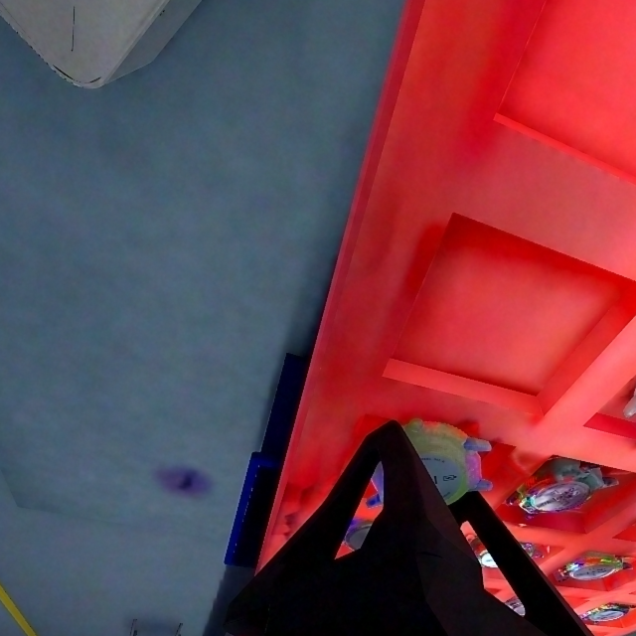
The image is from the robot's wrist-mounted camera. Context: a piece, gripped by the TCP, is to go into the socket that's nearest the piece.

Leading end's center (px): (422,461)
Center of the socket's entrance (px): (417,471)
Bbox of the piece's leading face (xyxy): [369, 418, 476, 498]
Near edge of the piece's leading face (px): (418,419)
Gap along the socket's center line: 11.3 mm
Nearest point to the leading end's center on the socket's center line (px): (419,492)
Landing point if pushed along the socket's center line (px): (420,439)
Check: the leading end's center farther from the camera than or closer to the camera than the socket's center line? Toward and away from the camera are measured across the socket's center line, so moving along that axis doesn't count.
Closer
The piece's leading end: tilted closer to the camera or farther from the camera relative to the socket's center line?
Farther
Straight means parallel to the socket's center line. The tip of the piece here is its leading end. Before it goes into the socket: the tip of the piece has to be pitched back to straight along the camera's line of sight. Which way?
Toward the lens
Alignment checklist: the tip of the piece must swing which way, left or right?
right
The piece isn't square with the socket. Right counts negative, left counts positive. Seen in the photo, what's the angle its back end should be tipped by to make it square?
2°
